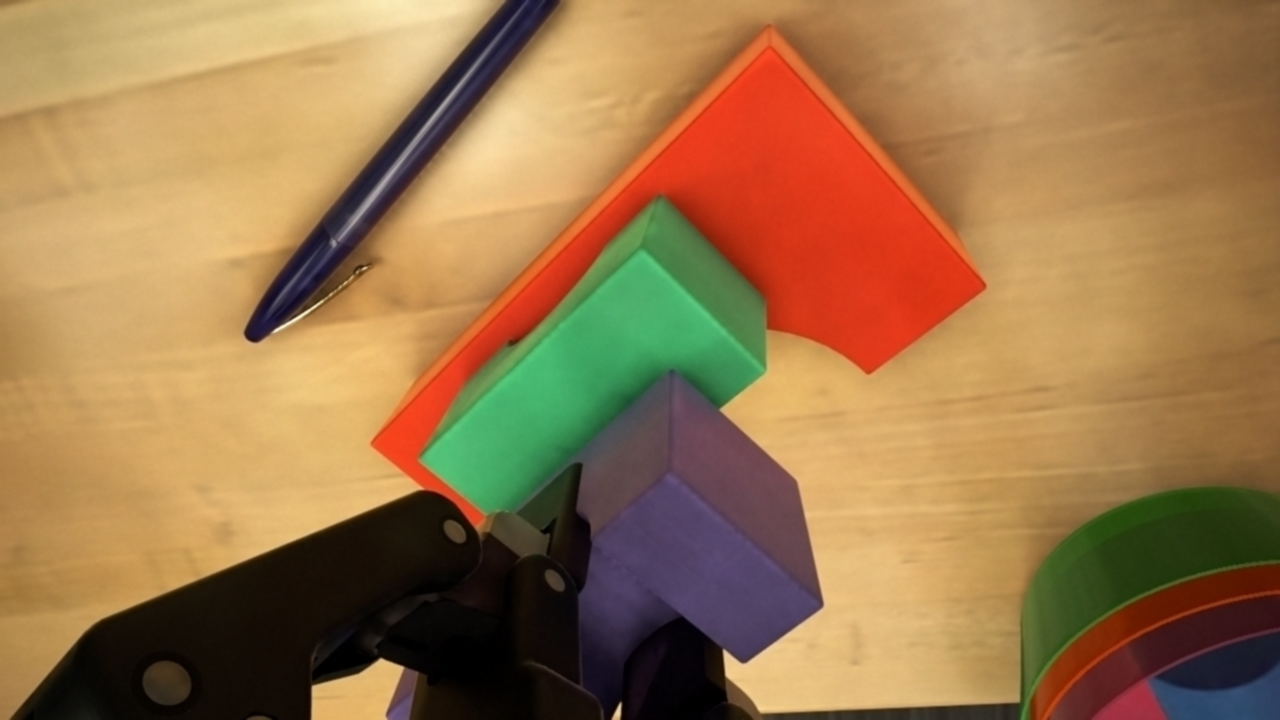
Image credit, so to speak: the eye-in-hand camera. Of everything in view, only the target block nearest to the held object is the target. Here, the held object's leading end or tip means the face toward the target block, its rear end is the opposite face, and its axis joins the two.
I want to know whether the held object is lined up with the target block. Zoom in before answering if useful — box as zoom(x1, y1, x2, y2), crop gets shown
zoom(160, 0, 880, 720)
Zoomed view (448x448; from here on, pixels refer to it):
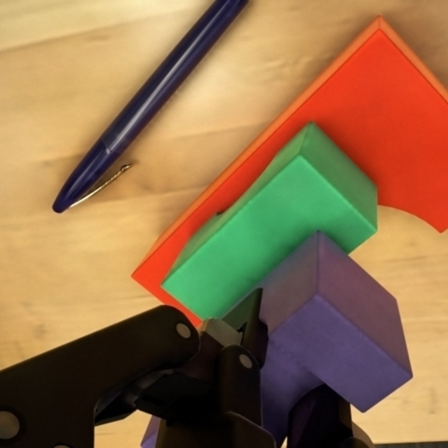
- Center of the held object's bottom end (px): (280, 331)
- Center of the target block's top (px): (262, 260)
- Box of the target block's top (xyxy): [157, 152, 380, 347]
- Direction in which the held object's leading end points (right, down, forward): [0.06, -0.41, 0.91]
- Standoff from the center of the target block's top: 9 mm
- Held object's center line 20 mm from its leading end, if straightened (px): (270, 372)
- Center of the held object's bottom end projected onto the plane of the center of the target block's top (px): (284, 314)
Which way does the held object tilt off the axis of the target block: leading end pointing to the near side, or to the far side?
Far side
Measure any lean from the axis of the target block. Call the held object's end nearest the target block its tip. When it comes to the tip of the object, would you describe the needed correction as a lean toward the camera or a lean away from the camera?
Toward
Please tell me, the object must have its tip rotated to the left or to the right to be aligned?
To the right.
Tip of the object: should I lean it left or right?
Right.
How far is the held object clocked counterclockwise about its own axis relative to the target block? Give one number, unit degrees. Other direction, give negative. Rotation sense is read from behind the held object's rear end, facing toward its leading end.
+0.4
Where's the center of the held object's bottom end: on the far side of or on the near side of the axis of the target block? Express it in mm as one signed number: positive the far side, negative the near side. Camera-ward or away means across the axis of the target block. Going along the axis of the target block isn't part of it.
+20
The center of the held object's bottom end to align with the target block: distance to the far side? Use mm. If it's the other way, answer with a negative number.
-20
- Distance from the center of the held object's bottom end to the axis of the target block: 24 mm
